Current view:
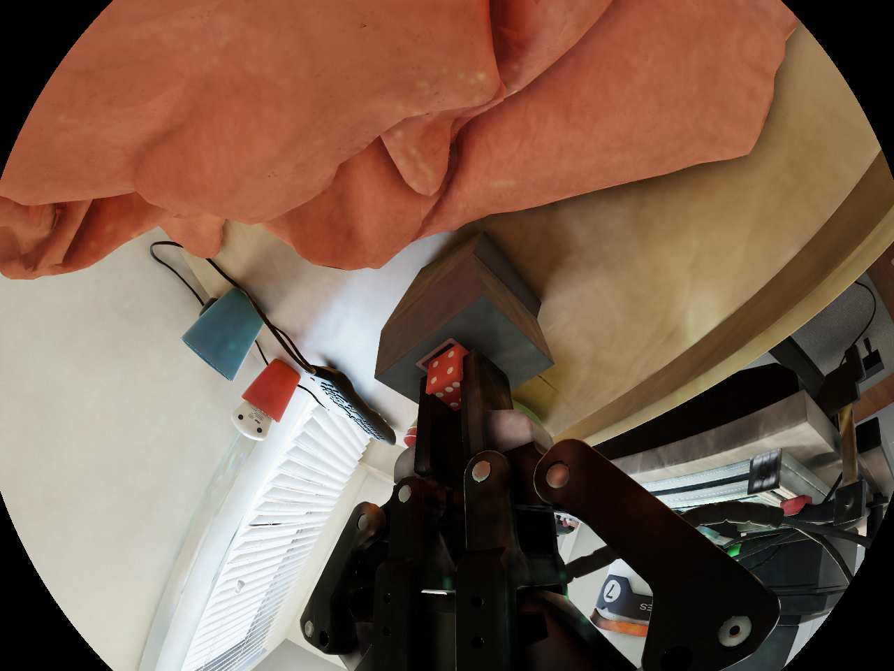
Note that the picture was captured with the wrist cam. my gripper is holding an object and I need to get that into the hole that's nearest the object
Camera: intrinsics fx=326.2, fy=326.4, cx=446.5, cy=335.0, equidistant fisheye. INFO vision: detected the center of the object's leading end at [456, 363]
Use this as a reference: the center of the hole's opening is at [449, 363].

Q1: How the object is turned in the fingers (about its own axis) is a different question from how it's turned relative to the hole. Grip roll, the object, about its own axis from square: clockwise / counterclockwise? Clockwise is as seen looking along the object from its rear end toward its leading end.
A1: counterclockwise
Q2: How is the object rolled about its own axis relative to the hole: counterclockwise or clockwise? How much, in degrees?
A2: 0°
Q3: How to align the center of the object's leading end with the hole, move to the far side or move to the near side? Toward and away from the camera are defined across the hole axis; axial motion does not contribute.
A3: far side
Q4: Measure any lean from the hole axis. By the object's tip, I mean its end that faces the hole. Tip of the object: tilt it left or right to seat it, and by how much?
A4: Left by 6°
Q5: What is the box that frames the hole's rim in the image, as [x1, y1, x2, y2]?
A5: [420, 342, 478, 382]
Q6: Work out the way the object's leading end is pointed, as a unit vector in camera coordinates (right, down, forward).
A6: [0.05, -0.66, 0.75]
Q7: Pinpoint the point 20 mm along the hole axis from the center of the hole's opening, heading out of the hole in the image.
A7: [453, 407]
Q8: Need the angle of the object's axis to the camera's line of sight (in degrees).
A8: 46°
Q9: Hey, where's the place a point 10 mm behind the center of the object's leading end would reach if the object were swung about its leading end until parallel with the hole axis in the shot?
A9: [458, 384]
